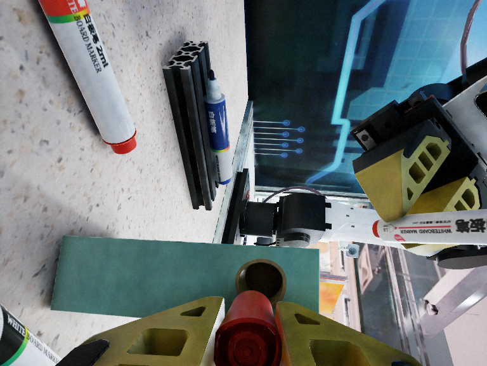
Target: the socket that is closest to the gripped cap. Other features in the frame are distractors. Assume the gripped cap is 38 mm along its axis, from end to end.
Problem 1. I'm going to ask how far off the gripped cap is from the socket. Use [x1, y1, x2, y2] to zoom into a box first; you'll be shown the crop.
[160, 206, 320, 366]
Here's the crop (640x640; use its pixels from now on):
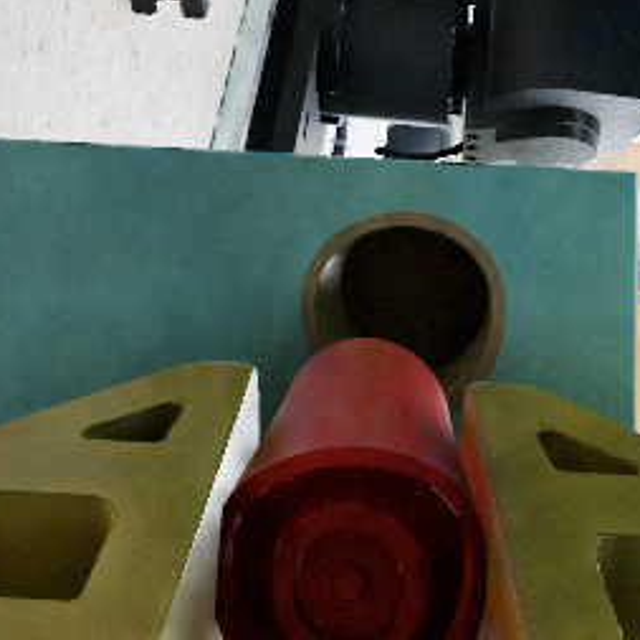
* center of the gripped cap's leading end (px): [365, 424]
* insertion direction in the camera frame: [0.12, 0.20, 0.97]
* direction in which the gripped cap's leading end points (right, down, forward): [0.05, 0.15, 0.99]
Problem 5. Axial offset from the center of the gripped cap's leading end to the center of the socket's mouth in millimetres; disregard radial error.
Unclear when looking along the axis: roughly 0 to 9 mm. A look from the side would settle it.
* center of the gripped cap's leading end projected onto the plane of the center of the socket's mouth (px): [370, 413]
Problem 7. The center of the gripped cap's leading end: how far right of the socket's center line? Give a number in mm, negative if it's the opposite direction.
-3.2
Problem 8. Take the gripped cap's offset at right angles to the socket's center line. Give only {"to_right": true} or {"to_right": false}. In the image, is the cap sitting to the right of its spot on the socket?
{"to_right": false}
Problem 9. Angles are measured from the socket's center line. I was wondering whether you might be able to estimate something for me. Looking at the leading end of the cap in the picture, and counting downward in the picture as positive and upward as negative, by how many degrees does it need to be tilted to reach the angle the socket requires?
+3.4°
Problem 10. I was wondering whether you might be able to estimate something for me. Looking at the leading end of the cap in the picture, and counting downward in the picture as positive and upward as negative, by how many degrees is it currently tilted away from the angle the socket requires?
-3.4°
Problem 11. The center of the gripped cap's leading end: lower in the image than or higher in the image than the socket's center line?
lower
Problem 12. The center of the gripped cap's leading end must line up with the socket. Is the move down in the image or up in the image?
up
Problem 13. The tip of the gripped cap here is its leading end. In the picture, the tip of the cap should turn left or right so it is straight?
right
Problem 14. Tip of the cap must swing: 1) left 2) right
2
